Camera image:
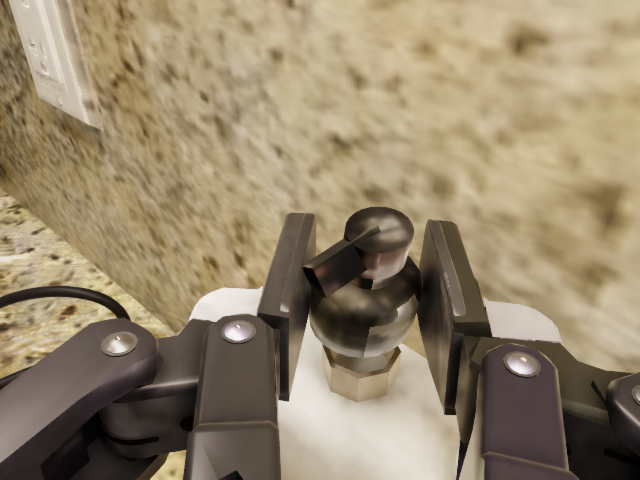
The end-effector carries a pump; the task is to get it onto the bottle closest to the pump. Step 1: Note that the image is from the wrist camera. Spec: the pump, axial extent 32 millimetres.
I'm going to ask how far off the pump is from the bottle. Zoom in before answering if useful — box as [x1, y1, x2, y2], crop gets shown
[160, 90, 480, 410]
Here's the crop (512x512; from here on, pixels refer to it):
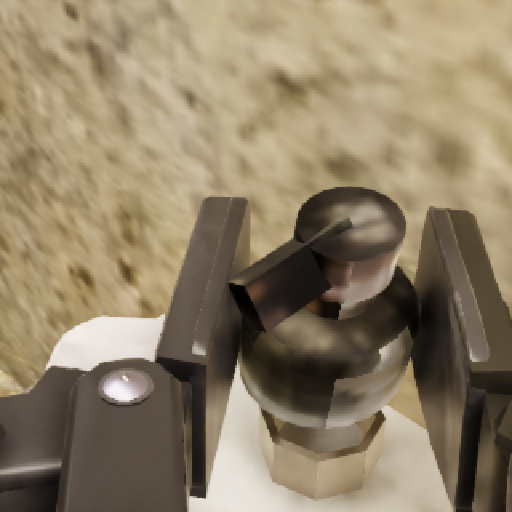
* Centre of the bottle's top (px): [322, 412]
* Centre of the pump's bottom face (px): [322, 361]
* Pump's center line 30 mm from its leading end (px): [350, 223]
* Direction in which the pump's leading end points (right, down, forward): [-0.07, 0.68, 0.73]
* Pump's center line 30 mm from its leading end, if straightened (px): [330, 194]
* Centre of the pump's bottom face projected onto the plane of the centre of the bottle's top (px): [319, 412]

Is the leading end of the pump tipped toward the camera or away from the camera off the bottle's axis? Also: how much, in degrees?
Away, 10.6 degrees

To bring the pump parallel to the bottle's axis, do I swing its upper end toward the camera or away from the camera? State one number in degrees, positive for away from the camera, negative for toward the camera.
10.6

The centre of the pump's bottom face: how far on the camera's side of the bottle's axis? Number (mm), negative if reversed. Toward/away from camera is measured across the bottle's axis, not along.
0.1
